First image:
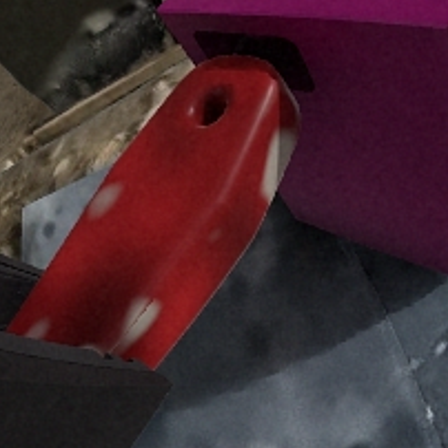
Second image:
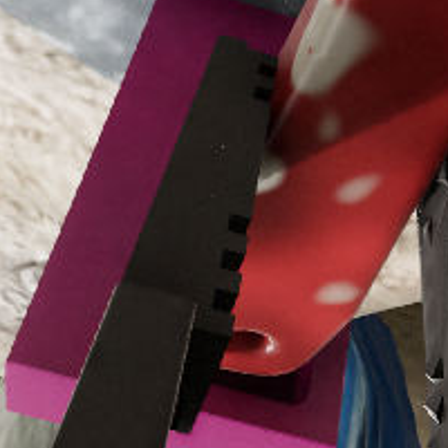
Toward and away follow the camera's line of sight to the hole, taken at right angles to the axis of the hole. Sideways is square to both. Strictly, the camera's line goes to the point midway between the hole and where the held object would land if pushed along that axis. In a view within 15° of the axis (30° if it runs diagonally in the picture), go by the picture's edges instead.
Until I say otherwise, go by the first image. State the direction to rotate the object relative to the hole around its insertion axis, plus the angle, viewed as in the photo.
clockwise, 3°

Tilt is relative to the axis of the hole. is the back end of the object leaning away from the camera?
yes

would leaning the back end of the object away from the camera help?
no

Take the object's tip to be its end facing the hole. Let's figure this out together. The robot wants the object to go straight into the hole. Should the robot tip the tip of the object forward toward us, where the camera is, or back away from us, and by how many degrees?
Back away from us, 3 degrees.

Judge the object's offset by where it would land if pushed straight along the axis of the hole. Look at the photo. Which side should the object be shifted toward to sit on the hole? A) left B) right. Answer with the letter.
A

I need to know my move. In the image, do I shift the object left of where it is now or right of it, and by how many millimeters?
Left of it, 2.3 mm

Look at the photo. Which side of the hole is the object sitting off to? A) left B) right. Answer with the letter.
B

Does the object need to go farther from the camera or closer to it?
Farther from the camera, by 1.3 mm.
